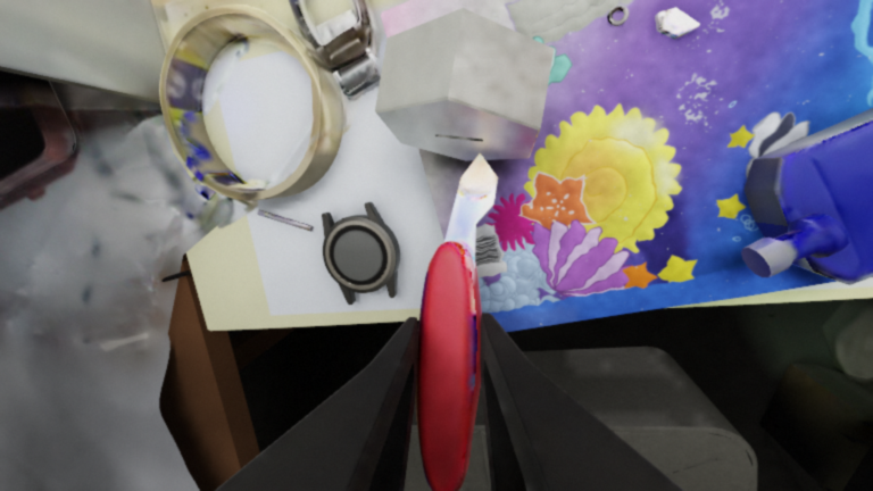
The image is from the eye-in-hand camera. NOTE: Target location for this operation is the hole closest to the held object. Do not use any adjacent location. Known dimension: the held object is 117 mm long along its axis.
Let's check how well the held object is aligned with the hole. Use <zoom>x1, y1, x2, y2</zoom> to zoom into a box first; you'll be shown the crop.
<zoom>410, 100, 620, 310</zoom>
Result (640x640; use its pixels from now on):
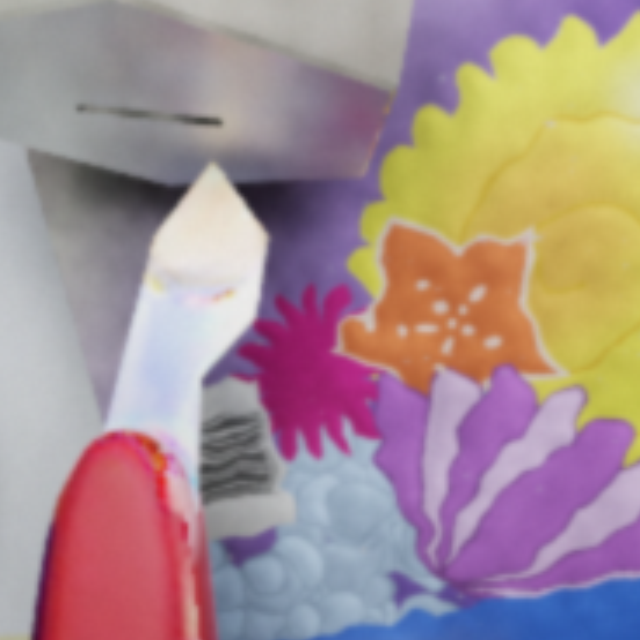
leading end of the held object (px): (214, 162)
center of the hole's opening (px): (148, 115)
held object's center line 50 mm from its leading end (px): (173, 601)
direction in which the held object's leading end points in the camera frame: [0.09, -1.00, -0.01]

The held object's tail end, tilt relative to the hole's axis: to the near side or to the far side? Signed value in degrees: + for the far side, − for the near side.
1

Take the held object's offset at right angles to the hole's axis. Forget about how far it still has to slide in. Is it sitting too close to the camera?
No

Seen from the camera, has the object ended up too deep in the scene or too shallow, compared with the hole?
Too deep

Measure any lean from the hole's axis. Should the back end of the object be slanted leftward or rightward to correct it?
It should be slanted leftward.

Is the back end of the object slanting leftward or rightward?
It slants rightward.

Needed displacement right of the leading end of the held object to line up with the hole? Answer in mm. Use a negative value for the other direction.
-7.9

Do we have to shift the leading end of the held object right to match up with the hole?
no
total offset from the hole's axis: 12.1 mm
